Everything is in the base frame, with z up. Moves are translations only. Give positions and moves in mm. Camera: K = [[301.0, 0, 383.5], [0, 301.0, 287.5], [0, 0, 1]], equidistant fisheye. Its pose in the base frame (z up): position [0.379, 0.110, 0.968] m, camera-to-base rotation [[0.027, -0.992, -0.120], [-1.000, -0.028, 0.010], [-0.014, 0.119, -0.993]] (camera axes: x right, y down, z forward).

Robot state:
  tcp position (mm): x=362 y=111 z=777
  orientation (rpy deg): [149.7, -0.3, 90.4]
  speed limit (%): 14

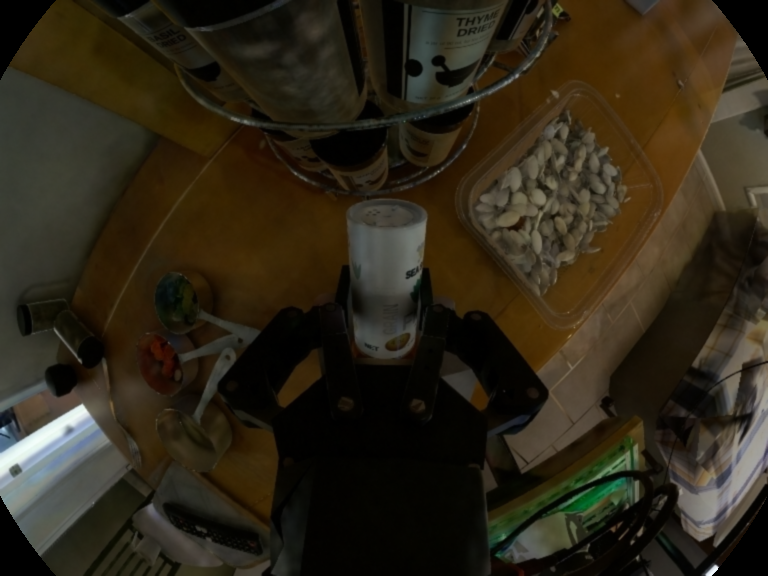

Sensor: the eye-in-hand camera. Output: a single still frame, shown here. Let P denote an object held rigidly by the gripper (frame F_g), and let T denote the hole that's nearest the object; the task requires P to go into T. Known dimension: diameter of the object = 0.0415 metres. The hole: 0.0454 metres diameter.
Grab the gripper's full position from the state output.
x=362 y=111 z=777
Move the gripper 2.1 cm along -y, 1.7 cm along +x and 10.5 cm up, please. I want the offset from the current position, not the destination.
x=17 y=-21 z=105
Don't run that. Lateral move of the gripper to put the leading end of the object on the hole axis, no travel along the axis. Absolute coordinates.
x=360 y=110 z=782
